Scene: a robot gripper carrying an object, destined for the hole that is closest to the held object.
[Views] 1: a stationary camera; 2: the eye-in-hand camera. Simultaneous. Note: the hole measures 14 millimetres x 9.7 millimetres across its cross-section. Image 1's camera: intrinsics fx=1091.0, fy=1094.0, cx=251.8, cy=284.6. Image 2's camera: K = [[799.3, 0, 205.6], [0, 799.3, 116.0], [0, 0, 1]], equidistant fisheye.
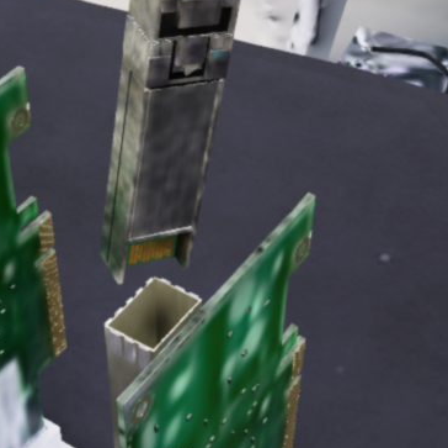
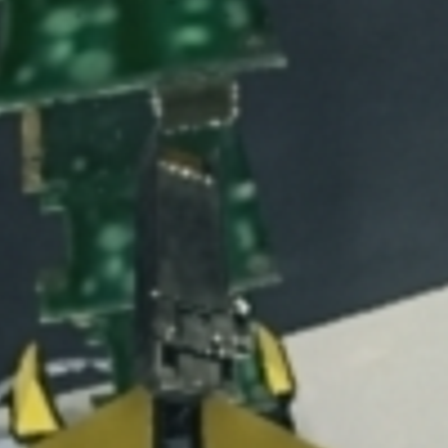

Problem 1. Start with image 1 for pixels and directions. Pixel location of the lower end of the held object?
(143, 264)
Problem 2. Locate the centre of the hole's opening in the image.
(154, 313)
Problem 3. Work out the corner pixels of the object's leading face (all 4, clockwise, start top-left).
(98, 256), (169, 242), (189, 273), (117, 288)
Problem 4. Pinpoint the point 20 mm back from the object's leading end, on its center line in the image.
(158, 173)
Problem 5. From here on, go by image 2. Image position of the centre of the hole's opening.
(197, 107)
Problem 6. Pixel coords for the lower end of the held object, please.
(178, 148)
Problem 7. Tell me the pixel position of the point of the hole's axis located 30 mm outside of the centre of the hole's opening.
(226, 231)
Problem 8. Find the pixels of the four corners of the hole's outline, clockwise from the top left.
(157, 94), (232, 82), (234, 119), (163, 130)
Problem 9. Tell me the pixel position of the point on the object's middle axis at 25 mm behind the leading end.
(181, 248)
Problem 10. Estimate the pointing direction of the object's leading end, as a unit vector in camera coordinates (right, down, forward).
[-0.04, -0.64, 0.77]
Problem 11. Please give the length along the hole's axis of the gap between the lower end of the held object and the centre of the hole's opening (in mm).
4.8
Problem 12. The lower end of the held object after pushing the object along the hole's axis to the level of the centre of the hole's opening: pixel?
(174, 131)
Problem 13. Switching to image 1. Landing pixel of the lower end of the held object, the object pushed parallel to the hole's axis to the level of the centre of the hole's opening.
(144, 284)
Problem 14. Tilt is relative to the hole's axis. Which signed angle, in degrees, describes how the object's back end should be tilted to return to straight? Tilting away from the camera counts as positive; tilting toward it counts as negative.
-2°
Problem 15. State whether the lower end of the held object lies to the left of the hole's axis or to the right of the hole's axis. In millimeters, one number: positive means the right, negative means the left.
-1.5
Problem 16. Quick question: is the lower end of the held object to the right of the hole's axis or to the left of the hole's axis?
left
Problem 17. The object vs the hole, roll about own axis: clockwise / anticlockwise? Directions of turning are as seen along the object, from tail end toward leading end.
clockwise
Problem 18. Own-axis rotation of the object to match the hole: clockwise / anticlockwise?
anticlockwise
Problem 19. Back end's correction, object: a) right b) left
b
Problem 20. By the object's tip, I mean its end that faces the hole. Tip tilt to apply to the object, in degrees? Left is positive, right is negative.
-8°
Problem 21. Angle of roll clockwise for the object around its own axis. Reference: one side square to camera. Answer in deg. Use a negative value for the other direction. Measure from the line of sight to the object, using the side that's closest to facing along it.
-30
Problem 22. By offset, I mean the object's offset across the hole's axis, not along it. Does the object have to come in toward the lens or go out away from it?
in
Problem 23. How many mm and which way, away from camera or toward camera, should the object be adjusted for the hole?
7.1 mm toward the camera.
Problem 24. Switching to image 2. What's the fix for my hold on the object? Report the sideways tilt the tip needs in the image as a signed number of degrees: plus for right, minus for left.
-7°
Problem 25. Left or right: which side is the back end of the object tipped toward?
Left
